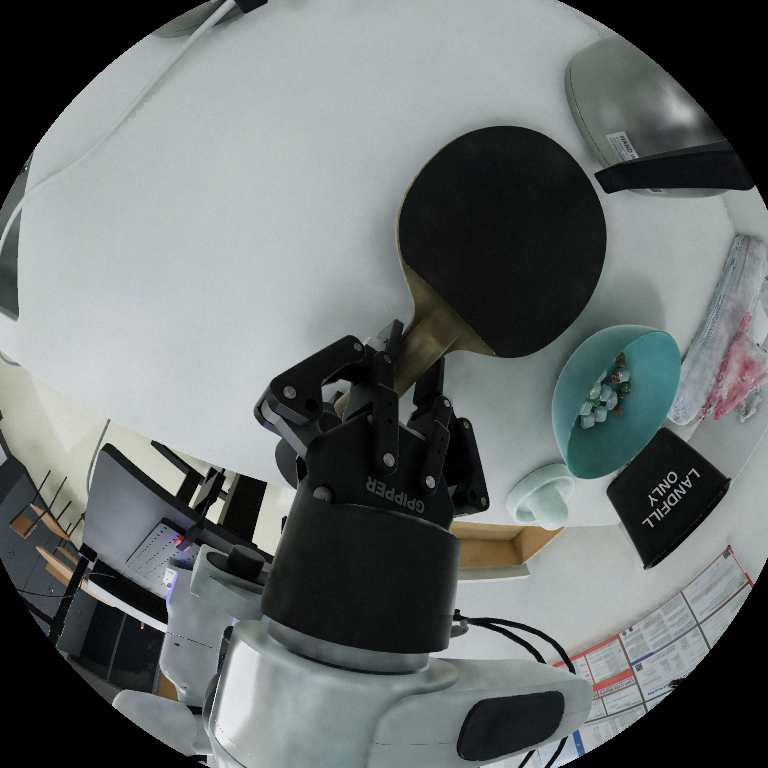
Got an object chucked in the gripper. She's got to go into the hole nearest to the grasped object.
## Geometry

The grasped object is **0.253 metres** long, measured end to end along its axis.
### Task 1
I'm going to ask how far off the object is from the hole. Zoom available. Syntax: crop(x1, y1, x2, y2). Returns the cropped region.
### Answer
crop(260, 310, 460, 510)
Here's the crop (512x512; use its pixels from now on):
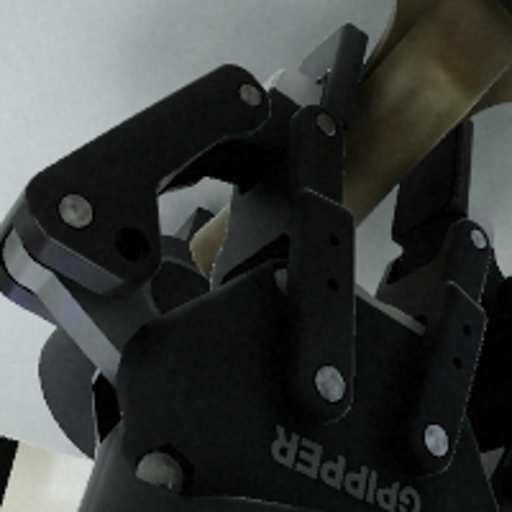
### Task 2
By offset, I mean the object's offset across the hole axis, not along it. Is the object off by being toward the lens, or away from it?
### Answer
Away from the lens, 7.1 mm.
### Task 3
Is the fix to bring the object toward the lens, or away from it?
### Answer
Toward the lens, 7.1 mm.
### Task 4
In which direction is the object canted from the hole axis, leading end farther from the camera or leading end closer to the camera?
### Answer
Closer
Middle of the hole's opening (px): (207, 312)
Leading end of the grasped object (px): (235, 279)
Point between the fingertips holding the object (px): (388, 89)
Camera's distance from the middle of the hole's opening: 20.5 cm
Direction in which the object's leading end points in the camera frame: [-0.66, 0.71, 0.26]
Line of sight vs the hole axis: 58.7 degrees
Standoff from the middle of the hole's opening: 9.7 mm
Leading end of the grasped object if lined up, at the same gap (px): (228, 290)
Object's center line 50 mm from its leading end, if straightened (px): (356, 151)
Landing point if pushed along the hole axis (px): (214, 301)
